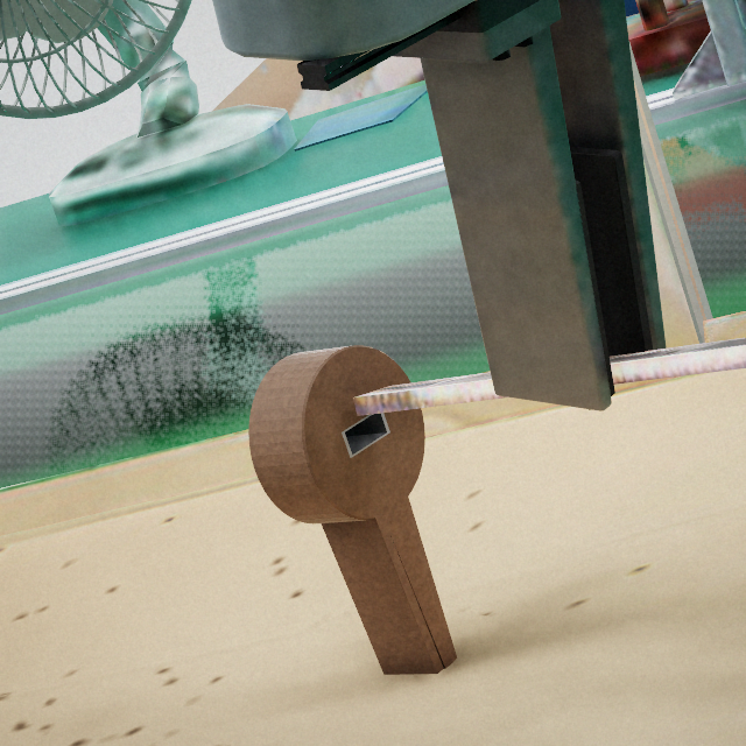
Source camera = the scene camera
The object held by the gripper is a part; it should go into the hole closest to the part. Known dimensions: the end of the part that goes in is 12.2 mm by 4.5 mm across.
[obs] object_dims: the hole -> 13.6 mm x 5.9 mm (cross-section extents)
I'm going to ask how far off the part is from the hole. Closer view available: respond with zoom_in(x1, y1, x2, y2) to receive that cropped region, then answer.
zoom_in(300, 290, 540, 530)
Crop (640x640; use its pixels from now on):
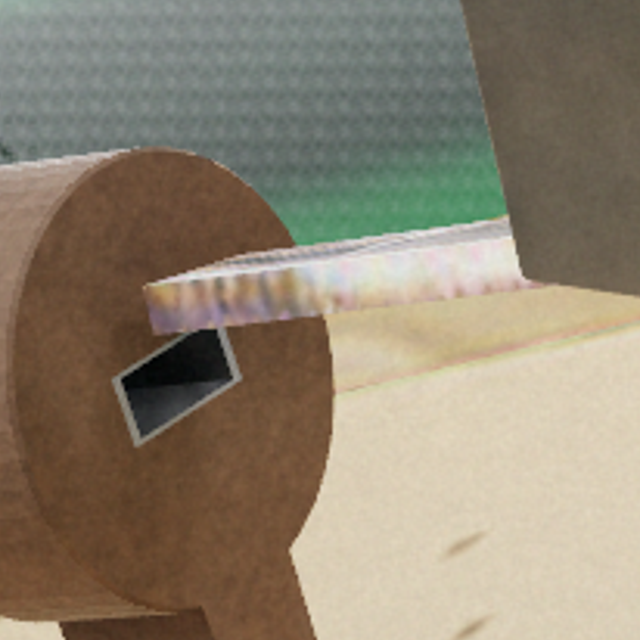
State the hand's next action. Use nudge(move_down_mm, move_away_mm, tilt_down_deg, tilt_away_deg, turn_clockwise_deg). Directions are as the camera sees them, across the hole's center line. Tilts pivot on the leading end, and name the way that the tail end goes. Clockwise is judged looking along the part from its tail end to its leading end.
nudge(7.4, 0.8, 1, 1, -10)
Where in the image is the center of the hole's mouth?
[177, 379]
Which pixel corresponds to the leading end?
[192, 295]
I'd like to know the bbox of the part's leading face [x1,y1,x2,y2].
[142, 256, 237, 333]
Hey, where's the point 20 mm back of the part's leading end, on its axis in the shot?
[351, 275]
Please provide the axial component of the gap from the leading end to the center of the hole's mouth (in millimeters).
4 mm
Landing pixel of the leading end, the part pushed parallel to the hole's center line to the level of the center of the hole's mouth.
[163, 298]
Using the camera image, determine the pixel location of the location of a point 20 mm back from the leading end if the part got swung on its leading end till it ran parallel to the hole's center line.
[353, 278]
